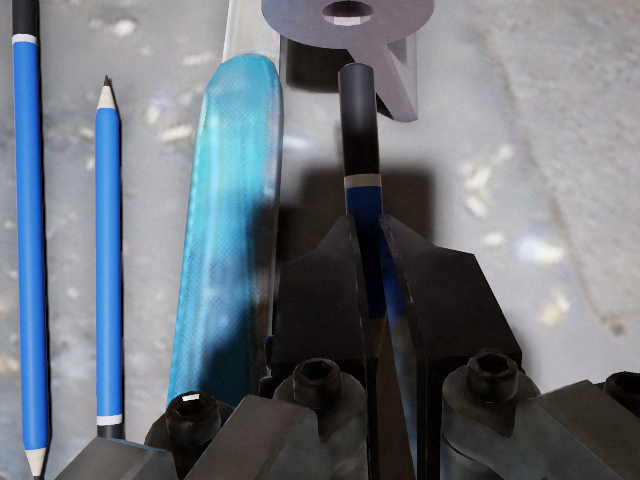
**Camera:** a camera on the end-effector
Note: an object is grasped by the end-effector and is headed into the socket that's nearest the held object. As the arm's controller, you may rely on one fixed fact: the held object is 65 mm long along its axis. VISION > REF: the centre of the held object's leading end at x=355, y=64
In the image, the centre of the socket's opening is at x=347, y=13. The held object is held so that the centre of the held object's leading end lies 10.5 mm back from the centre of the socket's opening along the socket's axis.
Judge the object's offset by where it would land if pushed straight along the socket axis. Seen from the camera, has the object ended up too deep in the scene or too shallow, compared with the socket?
Too deep
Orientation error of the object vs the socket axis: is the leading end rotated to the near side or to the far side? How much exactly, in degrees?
Near side, 4°
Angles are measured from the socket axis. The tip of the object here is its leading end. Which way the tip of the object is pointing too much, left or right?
It points too much to the left.
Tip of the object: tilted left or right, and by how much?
Left by 3°
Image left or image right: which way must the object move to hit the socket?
Image left
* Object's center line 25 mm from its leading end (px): x=362, y=183
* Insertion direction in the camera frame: [0.00, -0.99, 0.12]
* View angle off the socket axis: 63°
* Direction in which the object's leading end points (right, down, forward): [-0.06, -1.00, 0.05]
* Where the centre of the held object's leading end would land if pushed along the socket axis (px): x=355, y=16
